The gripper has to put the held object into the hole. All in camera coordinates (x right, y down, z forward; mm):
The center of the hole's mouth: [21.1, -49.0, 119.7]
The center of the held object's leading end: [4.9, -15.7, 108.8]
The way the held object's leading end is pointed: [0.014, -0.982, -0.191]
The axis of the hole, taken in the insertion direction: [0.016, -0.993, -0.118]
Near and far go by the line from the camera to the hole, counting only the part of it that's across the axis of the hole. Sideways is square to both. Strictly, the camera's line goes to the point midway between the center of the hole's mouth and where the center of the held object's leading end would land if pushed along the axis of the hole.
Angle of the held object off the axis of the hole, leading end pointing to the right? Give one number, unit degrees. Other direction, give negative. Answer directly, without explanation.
0

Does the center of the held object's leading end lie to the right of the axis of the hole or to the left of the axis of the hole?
Left

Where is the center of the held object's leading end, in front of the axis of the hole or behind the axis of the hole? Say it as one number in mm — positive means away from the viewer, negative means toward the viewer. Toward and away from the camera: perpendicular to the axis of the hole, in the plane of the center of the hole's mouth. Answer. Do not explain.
-16.3

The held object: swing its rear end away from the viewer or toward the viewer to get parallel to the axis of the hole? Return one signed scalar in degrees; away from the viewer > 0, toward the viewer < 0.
-4
